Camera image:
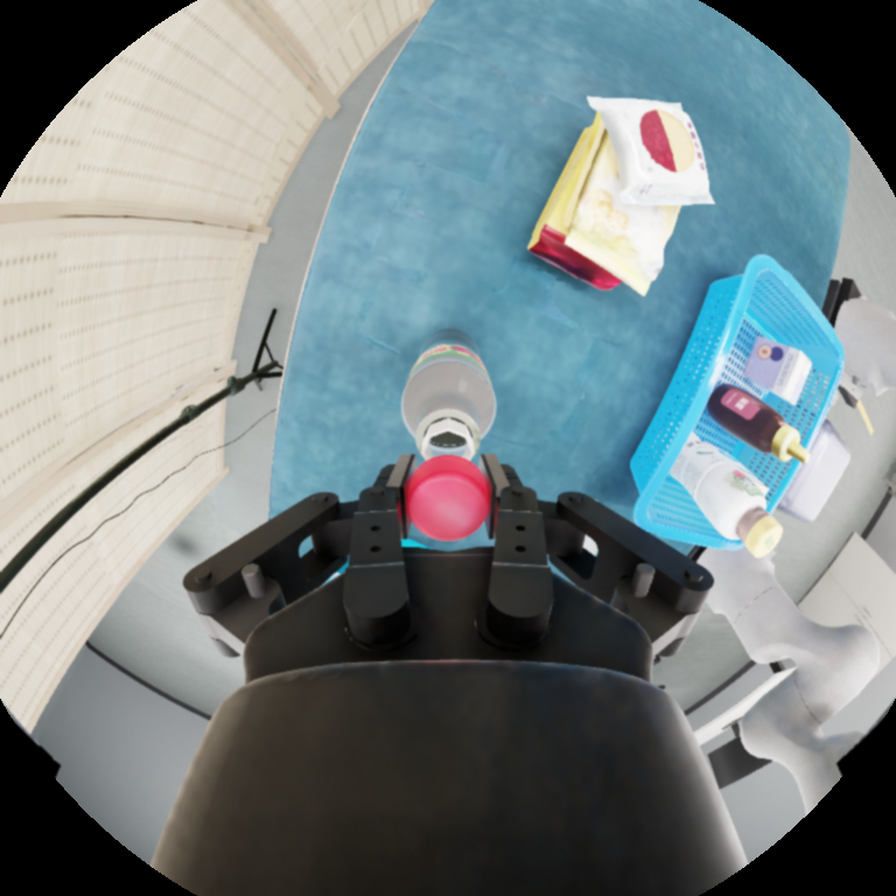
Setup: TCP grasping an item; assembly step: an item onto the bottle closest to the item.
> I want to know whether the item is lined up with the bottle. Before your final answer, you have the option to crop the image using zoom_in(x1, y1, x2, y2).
zoom_in(380, 370, 540, 530)
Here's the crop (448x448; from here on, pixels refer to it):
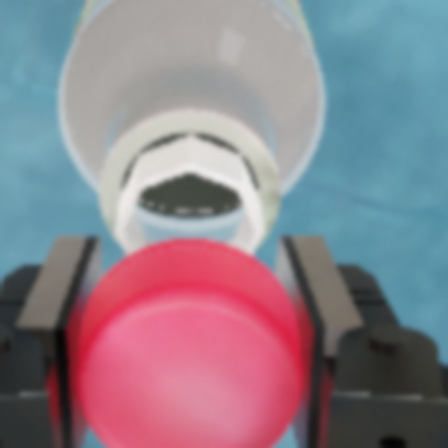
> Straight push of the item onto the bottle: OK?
Not yet. Swing the item's rear end 7° to the far side, pivoting on its leading end. Then guide it straight on.
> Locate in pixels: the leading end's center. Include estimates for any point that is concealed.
(189,338)
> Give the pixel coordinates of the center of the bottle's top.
(189,231)
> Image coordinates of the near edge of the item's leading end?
(191,237)
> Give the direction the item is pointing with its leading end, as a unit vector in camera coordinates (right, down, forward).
[0.00, -0.34, 0.94]
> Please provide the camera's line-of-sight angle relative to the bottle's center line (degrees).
27°
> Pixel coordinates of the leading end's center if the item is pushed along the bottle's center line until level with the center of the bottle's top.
(190,234)
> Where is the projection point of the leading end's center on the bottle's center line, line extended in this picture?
(187,334)
